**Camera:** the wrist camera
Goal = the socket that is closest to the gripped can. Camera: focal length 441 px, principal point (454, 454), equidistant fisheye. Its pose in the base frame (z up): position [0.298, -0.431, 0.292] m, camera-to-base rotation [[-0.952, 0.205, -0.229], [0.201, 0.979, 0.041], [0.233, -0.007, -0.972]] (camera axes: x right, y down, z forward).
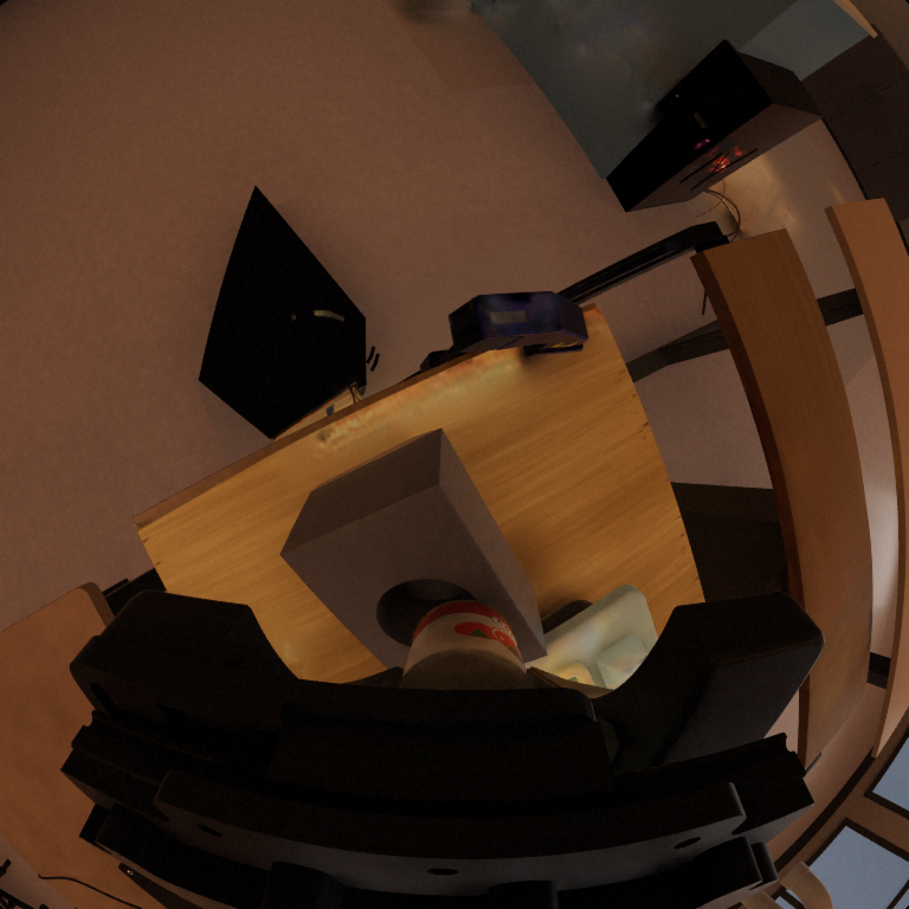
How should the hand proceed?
Swing the gripped can's tail end 30° away from the viewer, pivoting on its leading end. Shift the gripped can 15.5 mm to the left and 5.8 mm toward the viewer. Then guide it straight in.

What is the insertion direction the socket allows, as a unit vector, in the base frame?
[-0.29, -0.40, -0.87]

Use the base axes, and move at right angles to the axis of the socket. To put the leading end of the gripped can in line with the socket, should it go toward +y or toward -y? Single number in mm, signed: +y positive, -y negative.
-8.4

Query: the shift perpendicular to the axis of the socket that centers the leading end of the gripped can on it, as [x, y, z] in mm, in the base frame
[14.2, -8.4, -0.8]

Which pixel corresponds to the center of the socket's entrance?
(429, 617)

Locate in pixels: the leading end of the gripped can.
(463, 649)

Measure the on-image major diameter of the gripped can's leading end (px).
107

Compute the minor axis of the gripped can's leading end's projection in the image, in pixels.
95

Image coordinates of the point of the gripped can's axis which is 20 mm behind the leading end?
(464, 668)

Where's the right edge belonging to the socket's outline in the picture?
(482, 617)

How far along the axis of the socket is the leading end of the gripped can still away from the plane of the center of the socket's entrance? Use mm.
14.0 mm

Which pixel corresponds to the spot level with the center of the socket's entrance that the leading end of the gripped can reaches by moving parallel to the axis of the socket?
(463, 626)
